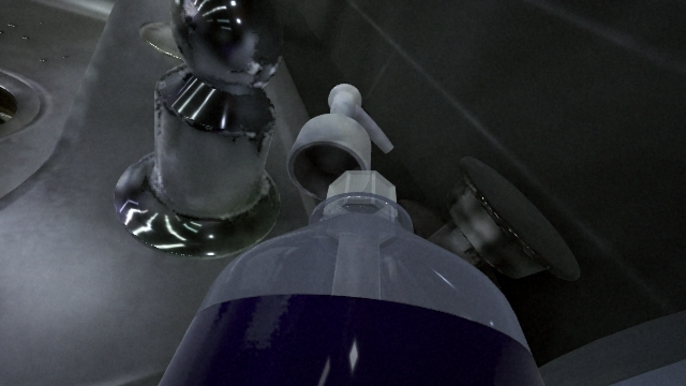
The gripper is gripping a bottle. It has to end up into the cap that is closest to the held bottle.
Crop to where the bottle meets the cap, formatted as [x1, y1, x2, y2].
[290, 86, 590, 386]
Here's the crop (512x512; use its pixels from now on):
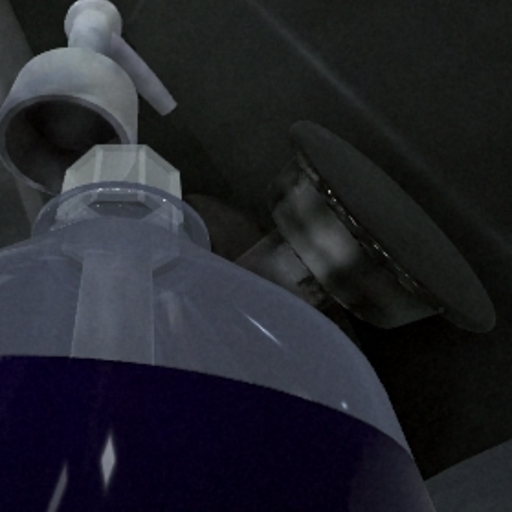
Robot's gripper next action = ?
Tilt the bottle's rear end 3° away from the viewer, pivoting on its leading end. Shift the bottle 10 mm to the left. Then push it straight in.
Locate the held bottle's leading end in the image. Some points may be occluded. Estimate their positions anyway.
x=122, y=188
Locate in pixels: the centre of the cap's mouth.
x=63, y=150
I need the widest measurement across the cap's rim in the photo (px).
120
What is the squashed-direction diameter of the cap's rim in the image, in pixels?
89
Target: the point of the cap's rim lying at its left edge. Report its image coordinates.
x=4, y=140
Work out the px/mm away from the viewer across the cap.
4.5
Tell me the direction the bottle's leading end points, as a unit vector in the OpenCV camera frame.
[0.10, -0.67, 0.74]
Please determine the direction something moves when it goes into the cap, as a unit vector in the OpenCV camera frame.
[0.12, -0.70, 0.70]
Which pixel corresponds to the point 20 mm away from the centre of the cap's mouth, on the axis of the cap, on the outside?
x=38, y=247
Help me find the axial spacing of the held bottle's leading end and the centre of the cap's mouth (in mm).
6
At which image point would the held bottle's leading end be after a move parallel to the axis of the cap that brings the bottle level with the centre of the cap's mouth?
x=124, y=163
